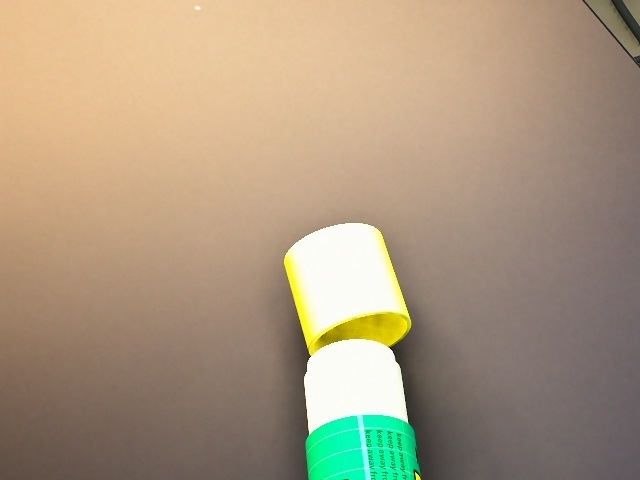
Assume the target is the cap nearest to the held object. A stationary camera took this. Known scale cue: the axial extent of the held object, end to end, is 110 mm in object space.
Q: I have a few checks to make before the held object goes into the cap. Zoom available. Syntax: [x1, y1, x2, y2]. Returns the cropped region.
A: [210, 230, 460, 480]
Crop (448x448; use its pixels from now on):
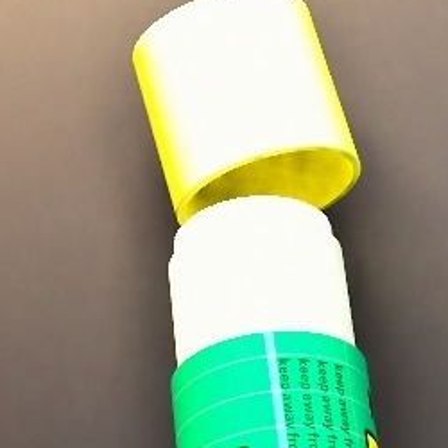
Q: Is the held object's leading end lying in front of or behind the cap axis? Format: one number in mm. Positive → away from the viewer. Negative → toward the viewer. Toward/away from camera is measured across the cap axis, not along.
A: +0.4
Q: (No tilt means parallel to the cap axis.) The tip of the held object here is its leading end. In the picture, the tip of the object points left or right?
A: right
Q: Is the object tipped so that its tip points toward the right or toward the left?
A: Its tip points toward the right.
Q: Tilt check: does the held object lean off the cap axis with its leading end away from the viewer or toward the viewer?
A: away
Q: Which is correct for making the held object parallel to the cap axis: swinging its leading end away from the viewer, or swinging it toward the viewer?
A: toward
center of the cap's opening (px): (269, 193)
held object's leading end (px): (252, 234)
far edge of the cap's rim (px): (278, 226)
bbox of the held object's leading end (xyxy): [173, 193, 331, 273]
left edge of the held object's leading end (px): (174, 247)
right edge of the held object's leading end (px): (330, 221)
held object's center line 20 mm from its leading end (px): (265, 349)
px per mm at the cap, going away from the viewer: 2.5
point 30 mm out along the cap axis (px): (323, 368)
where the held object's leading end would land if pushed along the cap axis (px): (242, 202)
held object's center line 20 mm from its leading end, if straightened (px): (287, 351)
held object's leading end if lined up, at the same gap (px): (279, 225)
